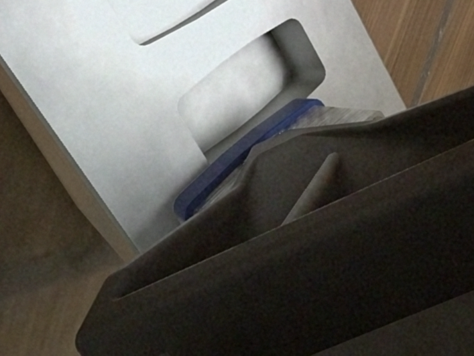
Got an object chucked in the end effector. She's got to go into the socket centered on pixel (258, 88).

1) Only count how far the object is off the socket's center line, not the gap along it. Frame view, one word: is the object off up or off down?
down
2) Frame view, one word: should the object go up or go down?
up
